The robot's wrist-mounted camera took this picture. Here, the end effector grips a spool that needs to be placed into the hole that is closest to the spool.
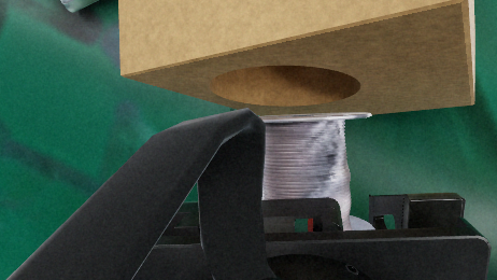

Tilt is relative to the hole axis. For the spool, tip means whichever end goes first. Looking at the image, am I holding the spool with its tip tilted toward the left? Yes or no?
Yes

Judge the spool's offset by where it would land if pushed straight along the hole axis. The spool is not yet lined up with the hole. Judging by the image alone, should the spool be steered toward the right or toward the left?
Toward the left

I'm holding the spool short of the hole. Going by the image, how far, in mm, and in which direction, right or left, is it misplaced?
5.4 mm, right

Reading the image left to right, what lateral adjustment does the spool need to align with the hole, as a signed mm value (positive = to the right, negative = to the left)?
-5.4 mm

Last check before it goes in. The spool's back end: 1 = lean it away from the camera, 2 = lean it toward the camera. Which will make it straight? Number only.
2

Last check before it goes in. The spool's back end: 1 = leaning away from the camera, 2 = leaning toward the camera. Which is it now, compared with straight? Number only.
1
